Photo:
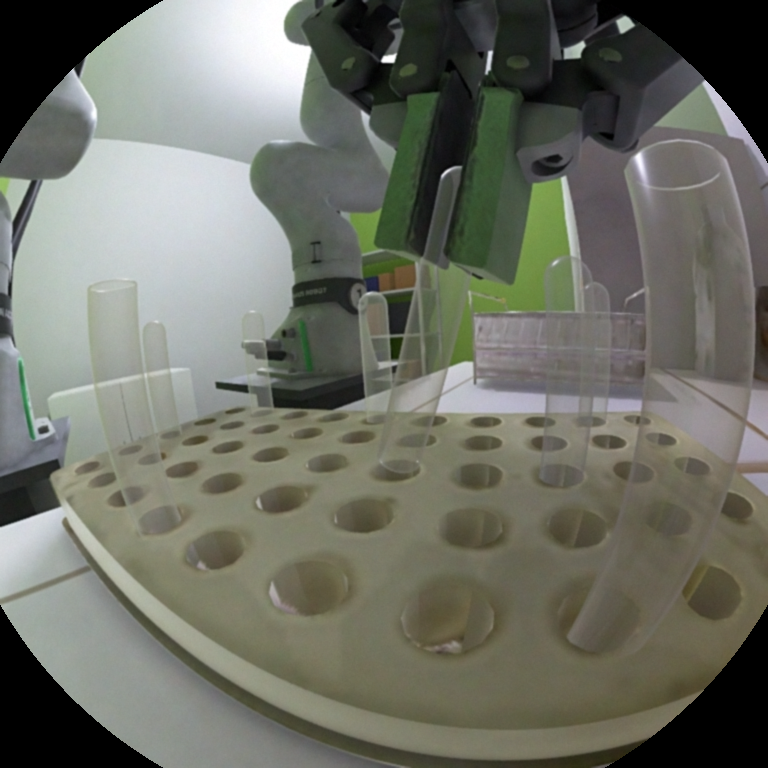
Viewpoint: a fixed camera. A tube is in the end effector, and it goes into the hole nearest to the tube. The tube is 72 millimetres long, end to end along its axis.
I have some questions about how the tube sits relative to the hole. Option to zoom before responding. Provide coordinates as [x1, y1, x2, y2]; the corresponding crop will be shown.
[290, 280, 510, 500]
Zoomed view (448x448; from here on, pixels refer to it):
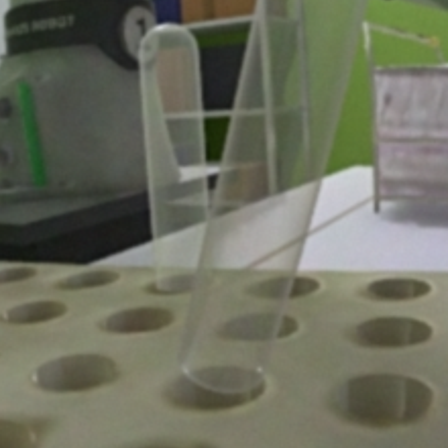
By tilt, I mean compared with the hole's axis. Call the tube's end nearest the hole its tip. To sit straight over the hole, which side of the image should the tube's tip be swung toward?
Right
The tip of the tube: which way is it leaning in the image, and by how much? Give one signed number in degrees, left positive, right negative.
15°
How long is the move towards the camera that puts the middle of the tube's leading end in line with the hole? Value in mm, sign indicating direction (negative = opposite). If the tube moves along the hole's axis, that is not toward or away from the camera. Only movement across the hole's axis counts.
-0.1
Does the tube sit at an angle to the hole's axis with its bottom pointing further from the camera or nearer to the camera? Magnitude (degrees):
further, 10°
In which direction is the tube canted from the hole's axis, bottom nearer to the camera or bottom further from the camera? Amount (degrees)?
further, 10°
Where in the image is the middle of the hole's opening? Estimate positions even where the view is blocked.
[219, 386]
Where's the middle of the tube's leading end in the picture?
[220, 367]
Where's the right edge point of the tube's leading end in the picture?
[263, 374]
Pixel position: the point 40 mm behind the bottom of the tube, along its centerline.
[300, 50]
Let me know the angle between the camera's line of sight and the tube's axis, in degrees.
57°
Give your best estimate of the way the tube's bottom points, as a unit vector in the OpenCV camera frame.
[-0.20, 0.92, 0.34]
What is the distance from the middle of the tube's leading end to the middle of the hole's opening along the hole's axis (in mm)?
2.7 mm
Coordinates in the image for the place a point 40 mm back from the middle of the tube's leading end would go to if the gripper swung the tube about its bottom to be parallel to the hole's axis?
[200, 42]
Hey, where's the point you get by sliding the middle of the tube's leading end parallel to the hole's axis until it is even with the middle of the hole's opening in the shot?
[221, 386]
